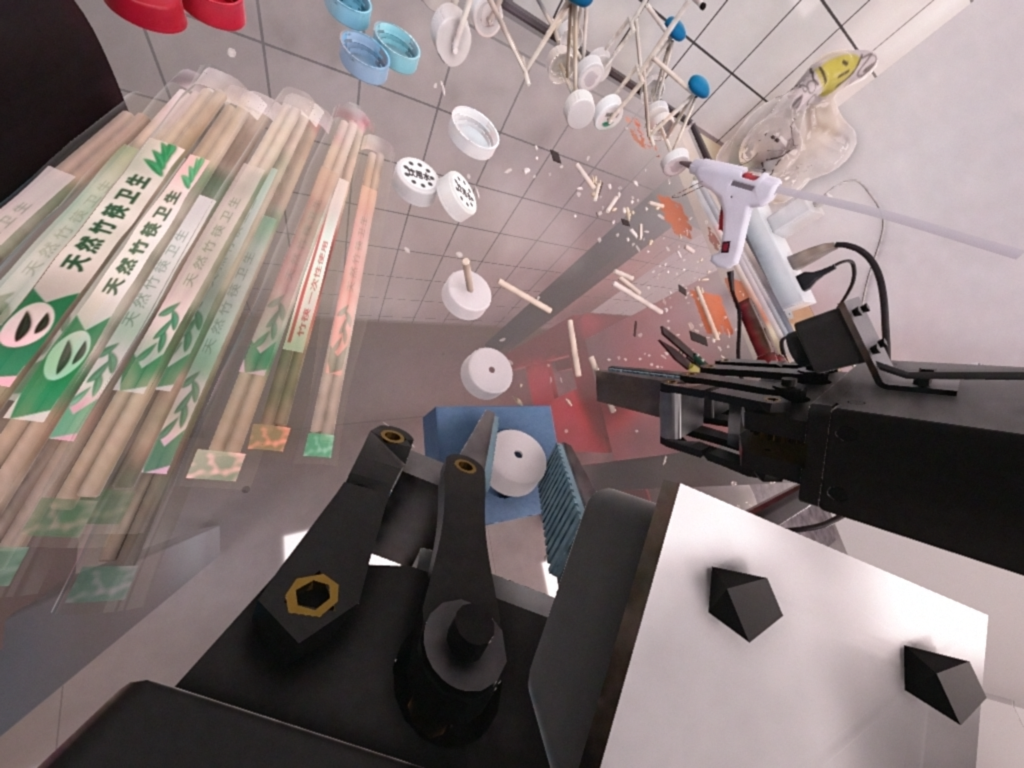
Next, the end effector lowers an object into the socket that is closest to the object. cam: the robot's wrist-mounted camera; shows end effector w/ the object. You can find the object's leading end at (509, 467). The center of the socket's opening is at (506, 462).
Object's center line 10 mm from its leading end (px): (517, 455)
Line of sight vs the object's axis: 38.3 degrees
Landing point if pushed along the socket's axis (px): (503, 468)
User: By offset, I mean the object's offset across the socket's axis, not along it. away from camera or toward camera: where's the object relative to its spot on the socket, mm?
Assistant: toward camera, 2.5 mm
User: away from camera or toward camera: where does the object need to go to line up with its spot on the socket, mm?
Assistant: away from camera, 2.5 mm
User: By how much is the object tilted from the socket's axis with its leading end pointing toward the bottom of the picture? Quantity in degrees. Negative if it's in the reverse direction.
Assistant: +25.4
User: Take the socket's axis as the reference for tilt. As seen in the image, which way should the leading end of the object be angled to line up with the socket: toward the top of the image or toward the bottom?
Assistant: top
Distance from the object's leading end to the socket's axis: 3.6 mm
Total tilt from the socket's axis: 25.4 degrees
